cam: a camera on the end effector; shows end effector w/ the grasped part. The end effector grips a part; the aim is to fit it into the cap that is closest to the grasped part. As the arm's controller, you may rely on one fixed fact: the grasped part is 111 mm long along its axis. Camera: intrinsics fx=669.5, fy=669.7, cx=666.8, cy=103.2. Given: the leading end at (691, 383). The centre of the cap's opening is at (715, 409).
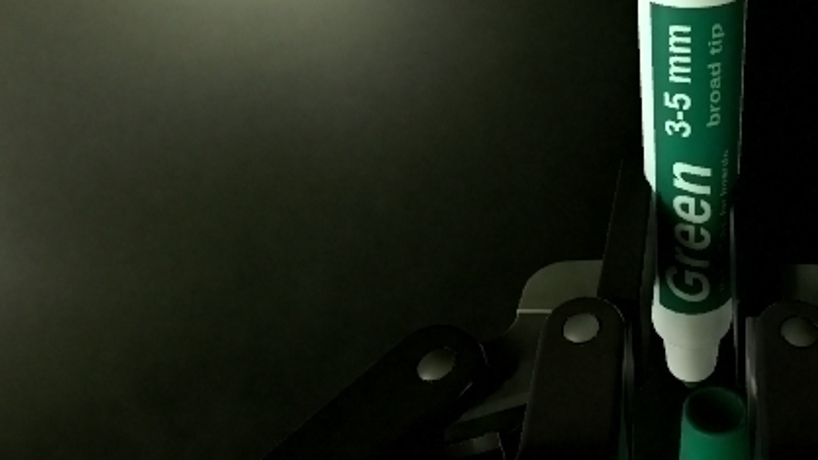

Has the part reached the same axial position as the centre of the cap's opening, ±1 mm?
No
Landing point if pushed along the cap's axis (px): (691, 408)
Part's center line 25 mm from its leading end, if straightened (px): (691, 289)
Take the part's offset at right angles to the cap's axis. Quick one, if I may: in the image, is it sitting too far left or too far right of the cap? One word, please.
left
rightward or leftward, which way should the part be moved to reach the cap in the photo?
rightward
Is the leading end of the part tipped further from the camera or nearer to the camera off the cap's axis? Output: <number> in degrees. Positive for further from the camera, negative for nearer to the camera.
11
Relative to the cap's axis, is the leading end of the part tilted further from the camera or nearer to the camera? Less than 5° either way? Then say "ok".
Further
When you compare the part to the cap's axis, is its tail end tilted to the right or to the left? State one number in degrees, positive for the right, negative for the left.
0
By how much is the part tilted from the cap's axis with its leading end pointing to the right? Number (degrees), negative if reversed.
0
